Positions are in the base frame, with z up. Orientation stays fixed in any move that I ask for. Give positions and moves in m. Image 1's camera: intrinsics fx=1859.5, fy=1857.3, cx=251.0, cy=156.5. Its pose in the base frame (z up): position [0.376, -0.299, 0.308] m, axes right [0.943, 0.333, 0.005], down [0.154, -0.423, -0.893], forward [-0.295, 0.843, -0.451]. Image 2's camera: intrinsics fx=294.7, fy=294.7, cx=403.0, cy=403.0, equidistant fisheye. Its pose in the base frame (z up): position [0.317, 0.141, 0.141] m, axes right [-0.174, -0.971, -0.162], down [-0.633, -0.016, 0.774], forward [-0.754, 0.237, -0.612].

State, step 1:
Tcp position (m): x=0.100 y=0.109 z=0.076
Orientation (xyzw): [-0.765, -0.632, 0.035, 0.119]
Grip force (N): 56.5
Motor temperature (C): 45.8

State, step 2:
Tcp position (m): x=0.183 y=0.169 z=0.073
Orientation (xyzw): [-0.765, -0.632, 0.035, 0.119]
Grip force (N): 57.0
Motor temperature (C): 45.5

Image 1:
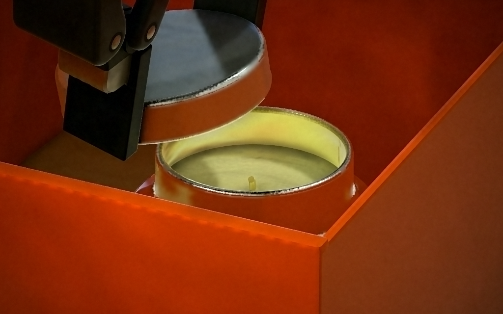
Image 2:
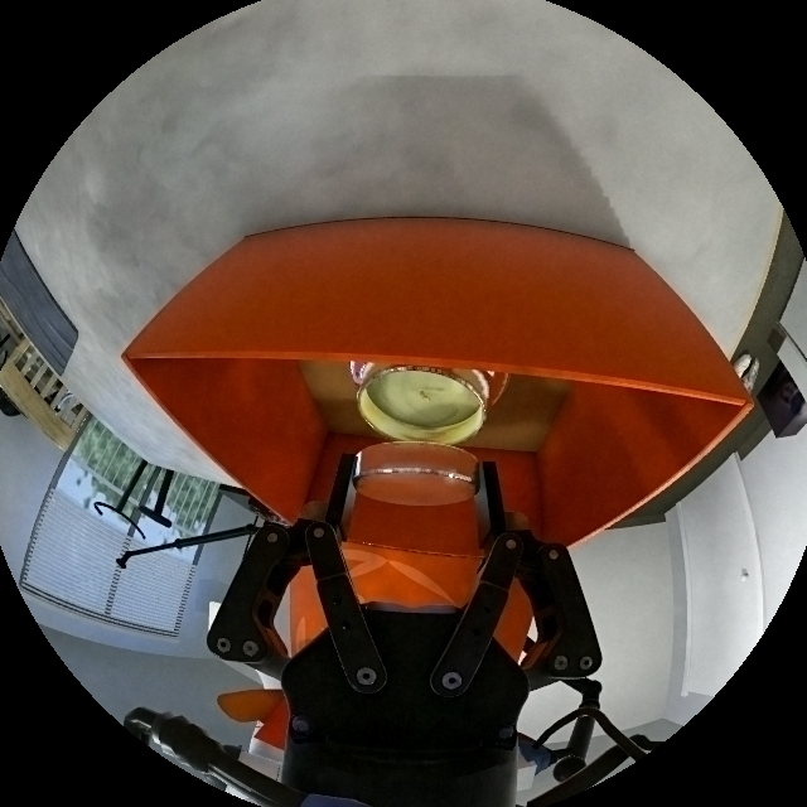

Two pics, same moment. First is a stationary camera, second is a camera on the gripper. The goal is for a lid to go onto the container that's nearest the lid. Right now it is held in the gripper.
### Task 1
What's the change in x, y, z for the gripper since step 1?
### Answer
x=0.083 y=0.060 z=-0.003
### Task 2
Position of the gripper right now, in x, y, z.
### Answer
x=0.183 y=0.169 z=0.073
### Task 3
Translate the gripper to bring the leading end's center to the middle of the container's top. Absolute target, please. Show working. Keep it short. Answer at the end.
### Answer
Now at x=0.183 y=0.169 z=0.073
Move by x=0.029 y=-0.004 z=-0.011
x: 0.183 + 0.029 = 0.212
y: 0.169 - 0.004 = 0.165
z: 0.073 - 0.011 = 0.062
Final answer: x=0.212 y=0.165 z=0.062
